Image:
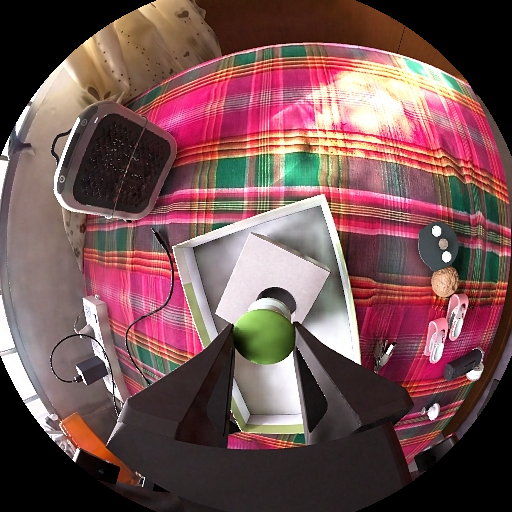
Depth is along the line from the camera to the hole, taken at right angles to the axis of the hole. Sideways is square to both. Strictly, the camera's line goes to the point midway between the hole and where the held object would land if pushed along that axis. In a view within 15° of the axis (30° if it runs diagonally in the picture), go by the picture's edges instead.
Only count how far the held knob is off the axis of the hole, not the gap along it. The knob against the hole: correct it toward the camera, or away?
toward the camera
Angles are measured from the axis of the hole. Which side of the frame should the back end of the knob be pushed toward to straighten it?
Left
